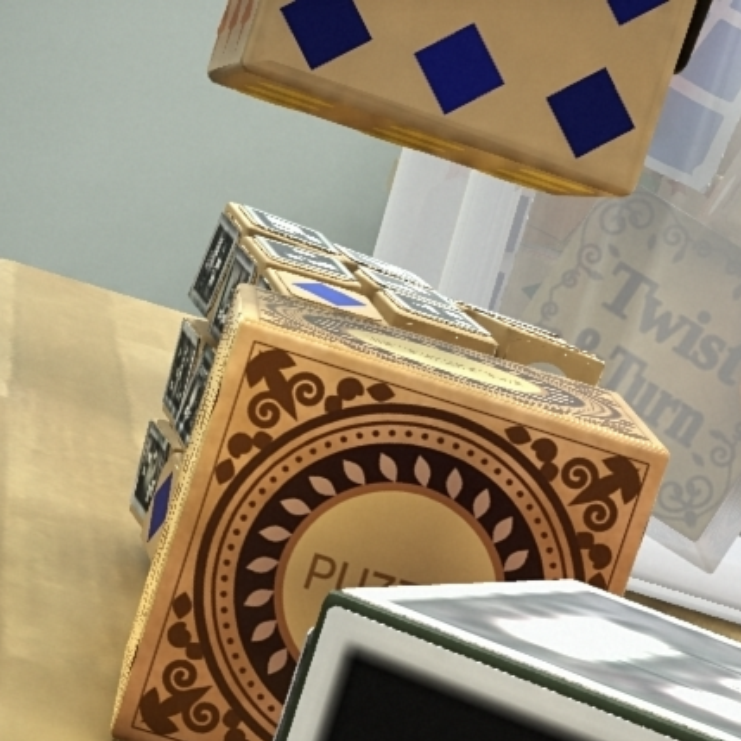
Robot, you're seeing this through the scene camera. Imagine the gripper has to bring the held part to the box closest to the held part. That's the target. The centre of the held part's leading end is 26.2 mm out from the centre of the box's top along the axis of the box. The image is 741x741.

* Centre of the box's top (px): (443, 358)
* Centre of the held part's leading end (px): (408, 139)
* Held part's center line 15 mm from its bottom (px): (441, 36)
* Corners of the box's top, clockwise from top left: (235, 274), (623, 393), (675, 451), (239, 317)
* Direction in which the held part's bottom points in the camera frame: [-0.31, 0.95, 0.01]
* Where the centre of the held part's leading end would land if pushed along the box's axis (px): (352, 318)
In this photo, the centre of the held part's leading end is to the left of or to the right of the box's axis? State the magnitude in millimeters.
Left, 14 mm
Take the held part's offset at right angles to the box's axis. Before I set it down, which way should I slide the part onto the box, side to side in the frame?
Right
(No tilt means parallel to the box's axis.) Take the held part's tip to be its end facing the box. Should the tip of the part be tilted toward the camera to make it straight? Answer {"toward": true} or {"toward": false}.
{"toward": false}
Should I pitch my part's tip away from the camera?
Yes.
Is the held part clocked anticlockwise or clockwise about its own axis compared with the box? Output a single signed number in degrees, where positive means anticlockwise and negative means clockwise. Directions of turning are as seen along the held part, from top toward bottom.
4
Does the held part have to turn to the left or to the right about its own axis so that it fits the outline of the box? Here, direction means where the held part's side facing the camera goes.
Left
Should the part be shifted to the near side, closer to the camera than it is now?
Yes
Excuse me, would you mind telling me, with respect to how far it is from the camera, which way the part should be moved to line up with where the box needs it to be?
Nearer the camera
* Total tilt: 5°
